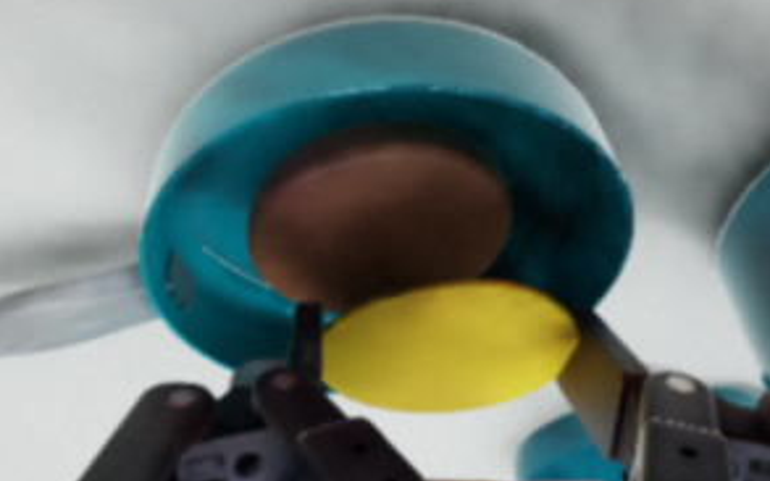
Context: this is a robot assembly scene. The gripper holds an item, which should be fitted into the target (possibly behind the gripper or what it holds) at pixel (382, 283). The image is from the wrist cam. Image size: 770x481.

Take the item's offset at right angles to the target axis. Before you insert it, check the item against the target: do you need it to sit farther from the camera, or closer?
Closer
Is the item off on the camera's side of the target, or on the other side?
the other side
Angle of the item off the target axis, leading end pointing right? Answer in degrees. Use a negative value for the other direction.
2
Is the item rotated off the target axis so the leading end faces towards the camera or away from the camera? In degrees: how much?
Towards, 1 degree
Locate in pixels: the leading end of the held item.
[442, 351]
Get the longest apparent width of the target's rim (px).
483 px
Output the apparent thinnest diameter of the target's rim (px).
292 px
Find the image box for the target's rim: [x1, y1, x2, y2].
[146, 92, 626, 389]
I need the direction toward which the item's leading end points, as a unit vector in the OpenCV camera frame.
[0.00, -0.81, 0.58]
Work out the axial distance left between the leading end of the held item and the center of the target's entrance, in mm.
8 mm
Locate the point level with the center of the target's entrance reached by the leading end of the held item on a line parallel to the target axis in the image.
[437, 325]
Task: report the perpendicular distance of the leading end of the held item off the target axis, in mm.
25 mm
